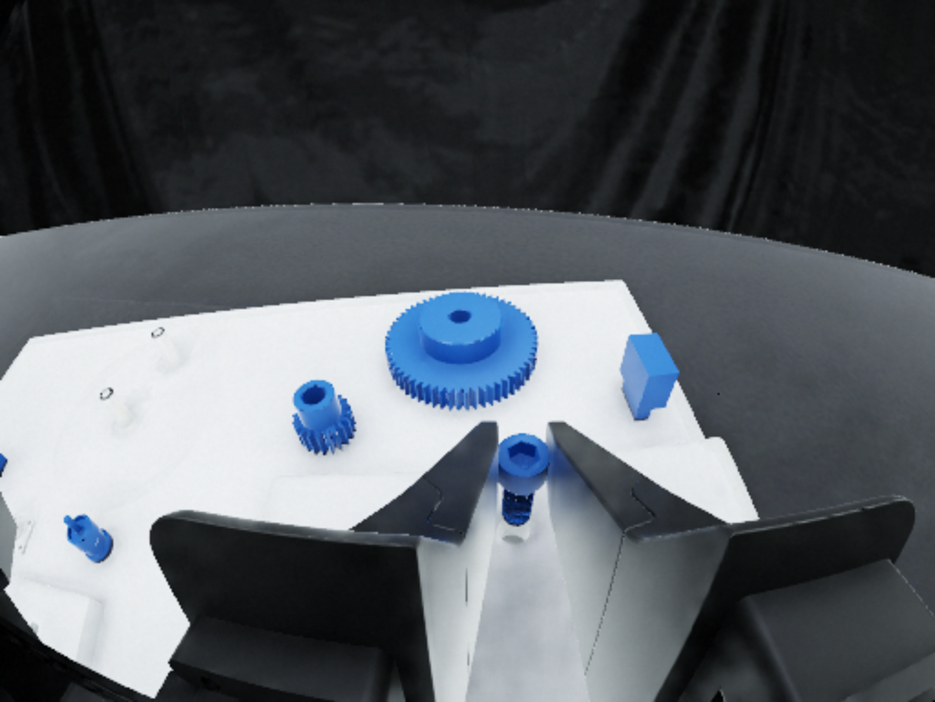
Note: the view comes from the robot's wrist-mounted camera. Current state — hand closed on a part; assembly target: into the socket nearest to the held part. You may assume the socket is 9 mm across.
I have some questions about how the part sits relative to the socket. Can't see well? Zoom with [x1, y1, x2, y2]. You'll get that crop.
[420, 430, 610, 620]
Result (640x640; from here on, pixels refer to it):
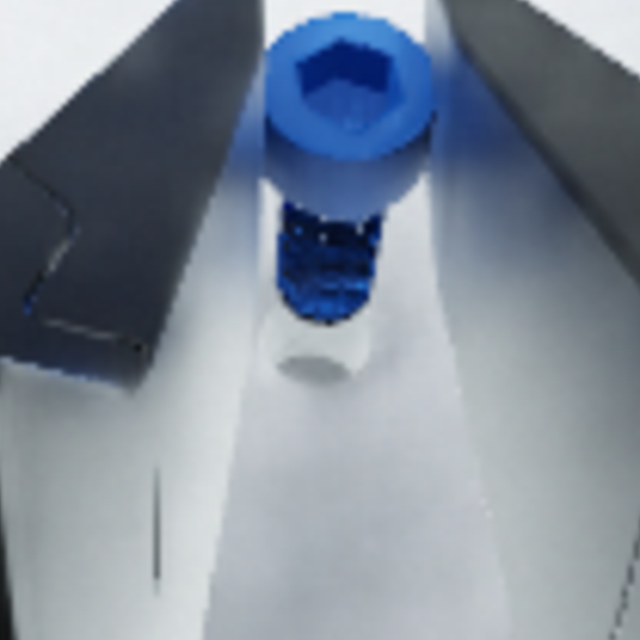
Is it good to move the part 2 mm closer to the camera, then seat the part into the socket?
Yes. It's already straight, so go ahead.
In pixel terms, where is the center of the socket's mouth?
(317, 335)
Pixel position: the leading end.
(323, 282)
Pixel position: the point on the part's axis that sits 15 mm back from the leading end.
(336, 184)
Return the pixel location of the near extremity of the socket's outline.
(311, 384)
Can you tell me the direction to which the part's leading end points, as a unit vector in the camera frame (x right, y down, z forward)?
[0.02, 0.75, 0.66]
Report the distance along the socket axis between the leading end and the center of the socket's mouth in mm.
6 mm
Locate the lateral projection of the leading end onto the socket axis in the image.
(320, 304)
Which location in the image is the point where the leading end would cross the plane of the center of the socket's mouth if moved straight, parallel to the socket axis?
(319, 313)
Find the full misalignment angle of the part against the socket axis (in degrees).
1
